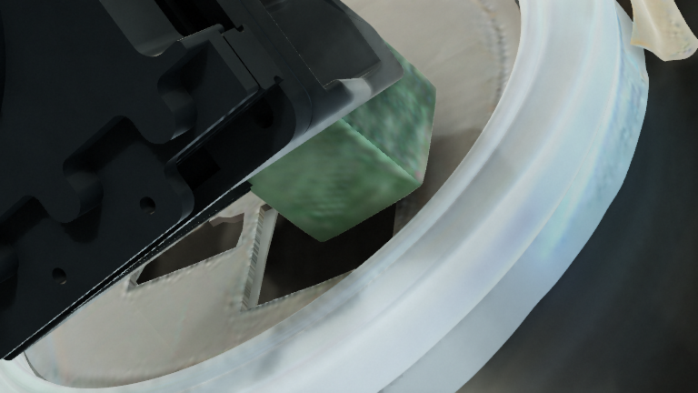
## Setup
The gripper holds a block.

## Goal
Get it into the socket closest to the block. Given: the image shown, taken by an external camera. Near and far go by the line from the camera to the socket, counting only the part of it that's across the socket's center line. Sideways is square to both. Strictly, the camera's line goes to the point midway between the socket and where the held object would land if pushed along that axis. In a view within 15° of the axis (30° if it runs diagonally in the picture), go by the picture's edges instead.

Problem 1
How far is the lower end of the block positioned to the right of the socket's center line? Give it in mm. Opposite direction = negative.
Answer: 17.6
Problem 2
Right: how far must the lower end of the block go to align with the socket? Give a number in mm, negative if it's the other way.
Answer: -17.6
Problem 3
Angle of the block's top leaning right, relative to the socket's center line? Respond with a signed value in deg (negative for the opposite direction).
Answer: -13
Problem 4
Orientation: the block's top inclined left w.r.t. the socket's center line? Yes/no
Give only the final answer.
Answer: yes
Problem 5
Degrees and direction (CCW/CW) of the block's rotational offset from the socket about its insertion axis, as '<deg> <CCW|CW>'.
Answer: 7 CW
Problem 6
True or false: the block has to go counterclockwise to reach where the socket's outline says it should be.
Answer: True.
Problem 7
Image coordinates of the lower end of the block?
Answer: (381, 166)
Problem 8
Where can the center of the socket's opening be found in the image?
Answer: (322, 228)
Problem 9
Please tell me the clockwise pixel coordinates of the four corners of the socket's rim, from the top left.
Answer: (260, 205), (401, 145), (394, 254), (239, 315)
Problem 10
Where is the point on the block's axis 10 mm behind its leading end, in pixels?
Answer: (347, 139)
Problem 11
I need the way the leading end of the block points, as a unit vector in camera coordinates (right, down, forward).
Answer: [0.71, 0.56, 0.44]
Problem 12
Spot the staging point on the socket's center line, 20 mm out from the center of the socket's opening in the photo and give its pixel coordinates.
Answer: (269, 162)
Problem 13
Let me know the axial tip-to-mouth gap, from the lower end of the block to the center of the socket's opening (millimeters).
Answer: 4.1
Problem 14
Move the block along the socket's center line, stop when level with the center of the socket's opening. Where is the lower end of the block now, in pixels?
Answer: (391, 180)
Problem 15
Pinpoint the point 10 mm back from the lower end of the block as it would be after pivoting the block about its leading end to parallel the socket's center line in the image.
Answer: (356, 133)
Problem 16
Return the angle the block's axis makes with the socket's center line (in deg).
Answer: 14
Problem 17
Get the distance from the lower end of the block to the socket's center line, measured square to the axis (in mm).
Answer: 17.7
